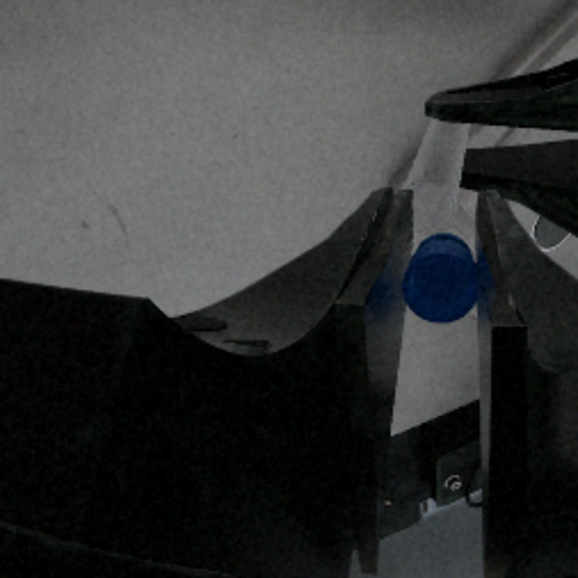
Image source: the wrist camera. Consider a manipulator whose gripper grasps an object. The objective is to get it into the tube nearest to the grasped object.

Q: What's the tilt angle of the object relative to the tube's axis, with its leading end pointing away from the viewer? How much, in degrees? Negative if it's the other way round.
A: +8.2
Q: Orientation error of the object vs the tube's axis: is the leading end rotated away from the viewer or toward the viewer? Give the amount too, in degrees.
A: 8.2 deg away
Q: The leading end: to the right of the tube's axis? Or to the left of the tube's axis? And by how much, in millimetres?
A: 5.6 mm right
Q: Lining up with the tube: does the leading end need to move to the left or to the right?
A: left
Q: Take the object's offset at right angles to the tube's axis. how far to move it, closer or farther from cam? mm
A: closer, 2.6 mm
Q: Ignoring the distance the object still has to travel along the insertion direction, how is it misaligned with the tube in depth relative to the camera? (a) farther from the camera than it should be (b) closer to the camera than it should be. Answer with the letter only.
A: a
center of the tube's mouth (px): (426, 208)
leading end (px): (443, 258)
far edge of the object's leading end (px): (437, 284)
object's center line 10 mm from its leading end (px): (441, 275)
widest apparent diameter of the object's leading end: 58 px
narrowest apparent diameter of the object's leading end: 54 px
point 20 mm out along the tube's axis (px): (414, 249)
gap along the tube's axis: 15.6 mm
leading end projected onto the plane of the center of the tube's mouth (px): (450, 225)
